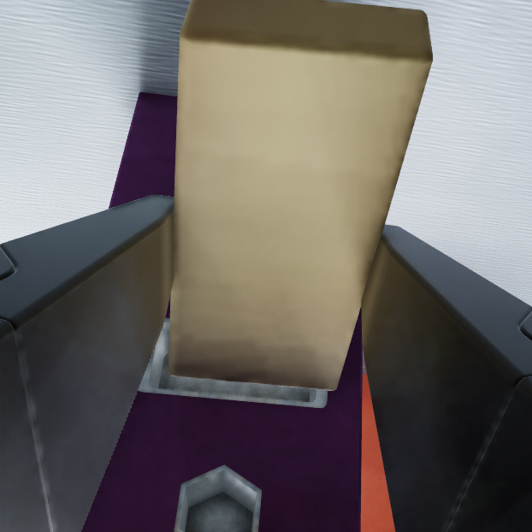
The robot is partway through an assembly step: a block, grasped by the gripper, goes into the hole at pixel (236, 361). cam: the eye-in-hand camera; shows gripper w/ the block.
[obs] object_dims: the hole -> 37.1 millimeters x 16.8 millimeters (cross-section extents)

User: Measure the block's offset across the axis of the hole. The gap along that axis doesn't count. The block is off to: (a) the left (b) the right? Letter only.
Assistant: b

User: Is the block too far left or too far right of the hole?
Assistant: right

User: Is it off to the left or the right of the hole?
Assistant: right

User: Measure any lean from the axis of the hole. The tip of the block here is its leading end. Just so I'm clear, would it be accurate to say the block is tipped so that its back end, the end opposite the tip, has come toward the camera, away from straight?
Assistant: No

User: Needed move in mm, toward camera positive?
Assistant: -12.1 mm

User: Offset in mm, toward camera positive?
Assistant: 12.1 mm

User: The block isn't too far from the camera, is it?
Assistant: No, it isn't.
